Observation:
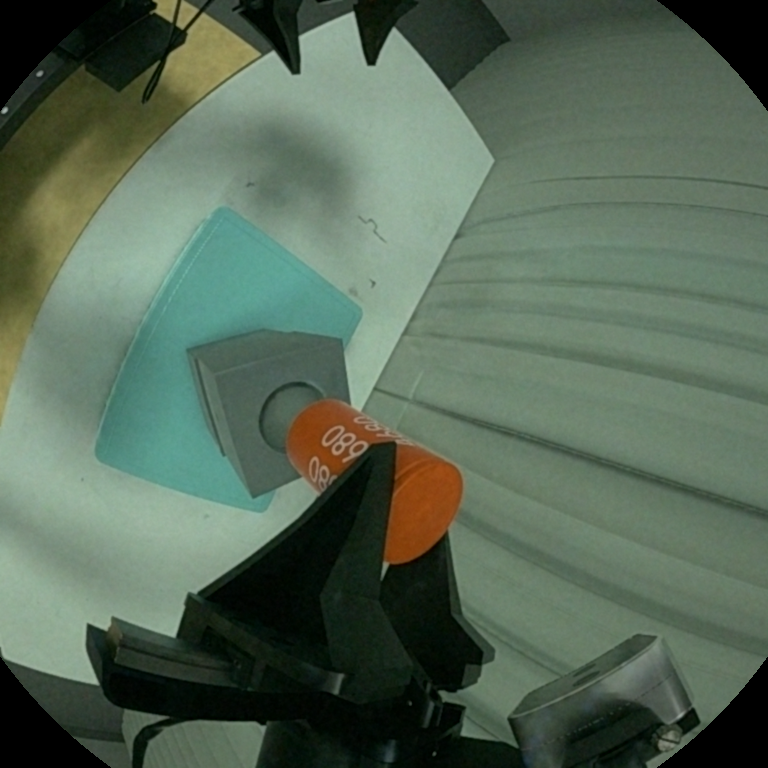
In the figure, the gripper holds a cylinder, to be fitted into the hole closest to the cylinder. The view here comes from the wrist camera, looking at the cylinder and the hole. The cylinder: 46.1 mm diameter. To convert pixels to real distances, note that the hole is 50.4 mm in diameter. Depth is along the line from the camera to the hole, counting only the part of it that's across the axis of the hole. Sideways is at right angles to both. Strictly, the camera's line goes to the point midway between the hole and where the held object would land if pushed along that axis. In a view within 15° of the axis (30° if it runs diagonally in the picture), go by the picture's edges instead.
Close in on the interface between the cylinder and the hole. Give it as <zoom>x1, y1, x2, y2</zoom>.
<zoom>170, 280, 490, 600</zoom>
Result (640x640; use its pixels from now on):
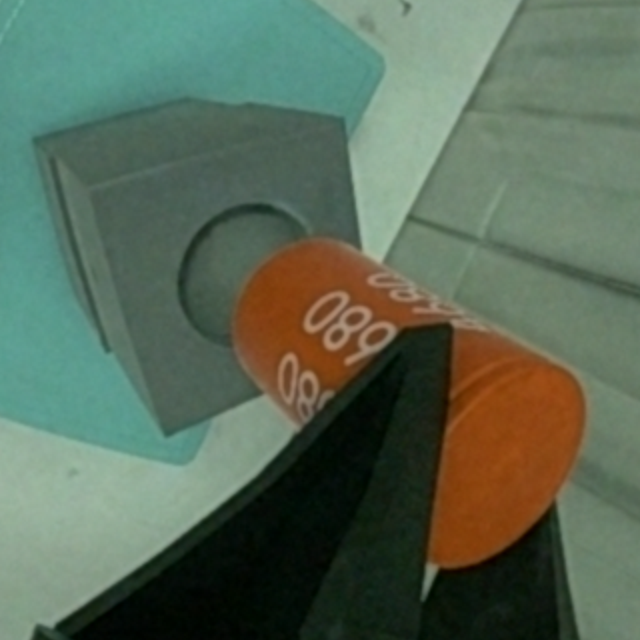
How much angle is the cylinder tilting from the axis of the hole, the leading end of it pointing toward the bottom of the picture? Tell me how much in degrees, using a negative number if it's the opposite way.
-4
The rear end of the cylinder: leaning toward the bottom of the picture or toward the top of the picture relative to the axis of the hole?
down
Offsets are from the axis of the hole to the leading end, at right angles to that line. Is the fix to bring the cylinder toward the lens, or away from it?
Away from the lens, 3.0 mm.
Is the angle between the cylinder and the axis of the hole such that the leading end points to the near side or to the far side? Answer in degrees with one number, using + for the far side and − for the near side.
0
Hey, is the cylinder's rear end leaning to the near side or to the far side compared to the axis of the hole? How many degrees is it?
0°
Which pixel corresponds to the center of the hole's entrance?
(250, 278)
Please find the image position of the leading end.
(309, 317)
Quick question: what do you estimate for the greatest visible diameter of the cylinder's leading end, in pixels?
165 px
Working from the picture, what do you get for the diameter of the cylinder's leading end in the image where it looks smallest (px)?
133 px
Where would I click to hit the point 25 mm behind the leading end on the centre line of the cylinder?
(355, 356)
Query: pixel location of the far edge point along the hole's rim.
(301, 313)
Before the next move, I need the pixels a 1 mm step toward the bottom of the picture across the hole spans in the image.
3.0
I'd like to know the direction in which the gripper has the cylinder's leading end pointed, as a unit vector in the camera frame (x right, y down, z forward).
[-0.60, -0.25, 0.76]
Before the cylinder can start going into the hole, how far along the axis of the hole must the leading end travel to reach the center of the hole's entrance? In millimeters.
43.2 mm
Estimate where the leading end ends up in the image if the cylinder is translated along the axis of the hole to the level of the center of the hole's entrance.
(244, 273)
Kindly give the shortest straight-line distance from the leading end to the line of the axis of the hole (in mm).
3.0 mm
